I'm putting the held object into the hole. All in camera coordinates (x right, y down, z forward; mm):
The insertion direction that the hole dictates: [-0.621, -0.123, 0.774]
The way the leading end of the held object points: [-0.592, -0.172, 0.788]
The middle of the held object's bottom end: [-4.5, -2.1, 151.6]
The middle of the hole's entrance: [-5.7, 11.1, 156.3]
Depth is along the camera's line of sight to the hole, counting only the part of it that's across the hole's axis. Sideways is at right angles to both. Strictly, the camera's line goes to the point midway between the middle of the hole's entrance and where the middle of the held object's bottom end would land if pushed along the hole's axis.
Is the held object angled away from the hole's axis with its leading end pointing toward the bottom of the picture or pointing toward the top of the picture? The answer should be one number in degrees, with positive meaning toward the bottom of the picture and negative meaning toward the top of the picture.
-3
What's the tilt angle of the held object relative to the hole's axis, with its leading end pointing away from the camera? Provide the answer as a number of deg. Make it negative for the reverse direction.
1
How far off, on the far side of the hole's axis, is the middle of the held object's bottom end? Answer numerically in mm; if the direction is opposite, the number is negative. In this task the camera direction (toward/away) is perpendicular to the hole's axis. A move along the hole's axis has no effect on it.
-4.9
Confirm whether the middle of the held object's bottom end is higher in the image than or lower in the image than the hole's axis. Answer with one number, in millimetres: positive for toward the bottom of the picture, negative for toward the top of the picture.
-13.0
